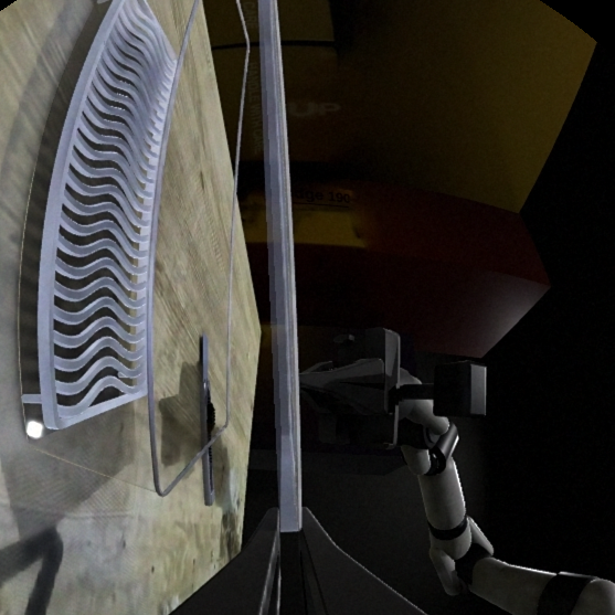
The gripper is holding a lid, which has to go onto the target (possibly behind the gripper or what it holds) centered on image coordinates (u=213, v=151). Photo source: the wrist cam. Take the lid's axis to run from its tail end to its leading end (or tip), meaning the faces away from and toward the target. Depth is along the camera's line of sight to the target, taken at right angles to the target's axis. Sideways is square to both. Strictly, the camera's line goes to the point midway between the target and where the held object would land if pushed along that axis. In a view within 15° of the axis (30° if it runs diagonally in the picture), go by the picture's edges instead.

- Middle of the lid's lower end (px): (267, 145)
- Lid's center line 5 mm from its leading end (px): (279, 145)
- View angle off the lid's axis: 89.1°
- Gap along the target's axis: 24.6 mm
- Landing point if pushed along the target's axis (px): (211, 149)
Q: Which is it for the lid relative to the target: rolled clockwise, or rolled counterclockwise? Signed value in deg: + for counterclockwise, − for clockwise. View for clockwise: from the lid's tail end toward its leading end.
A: 0.7
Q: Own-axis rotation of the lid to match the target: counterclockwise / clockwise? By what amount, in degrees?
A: Clockwise, 0.7°
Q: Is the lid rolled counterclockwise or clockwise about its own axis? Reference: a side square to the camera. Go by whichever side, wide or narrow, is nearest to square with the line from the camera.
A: Clockwise
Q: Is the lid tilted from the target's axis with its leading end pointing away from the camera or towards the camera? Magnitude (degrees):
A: Towards, 5.6°
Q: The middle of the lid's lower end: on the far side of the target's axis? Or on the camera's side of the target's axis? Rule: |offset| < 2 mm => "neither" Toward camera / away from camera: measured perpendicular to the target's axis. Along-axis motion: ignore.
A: Camera's side
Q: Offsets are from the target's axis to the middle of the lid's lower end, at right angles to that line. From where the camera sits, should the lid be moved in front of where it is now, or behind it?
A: behind
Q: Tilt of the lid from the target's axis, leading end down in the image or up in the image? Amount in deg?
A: Down, 1.4°
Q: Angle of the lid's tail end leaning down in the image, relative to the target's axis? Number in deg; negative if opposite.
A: -1.4
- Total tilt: 5.7°
